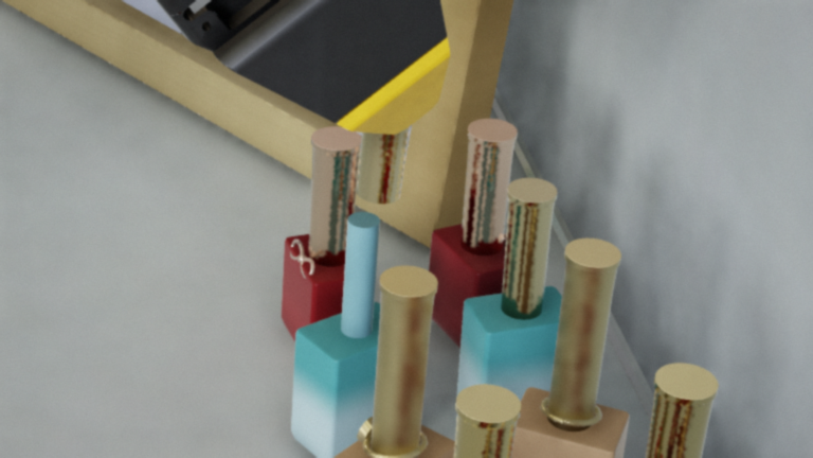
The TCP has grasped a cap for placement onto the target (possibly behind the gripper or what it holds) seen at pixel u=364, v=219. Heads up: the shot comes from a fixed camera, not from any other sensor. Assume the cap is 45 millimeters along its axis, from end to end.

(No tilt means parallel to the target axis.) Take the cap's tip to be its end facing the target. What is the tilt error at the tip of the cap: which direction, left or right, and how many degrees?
Left, 2°

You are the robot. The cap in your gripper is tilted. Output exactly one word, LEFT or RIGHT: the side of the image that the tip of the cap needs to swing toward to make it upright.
RIGHT

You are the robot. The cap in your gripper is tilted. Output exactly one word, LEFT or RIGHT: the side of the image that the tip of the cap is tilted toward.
LEFT

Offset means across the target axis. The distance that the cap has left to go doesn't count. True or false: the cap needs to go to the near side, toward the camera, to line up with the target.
False

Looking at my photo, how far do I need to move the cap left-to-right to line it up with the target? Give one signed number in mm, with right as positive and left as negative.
-3.5 mm
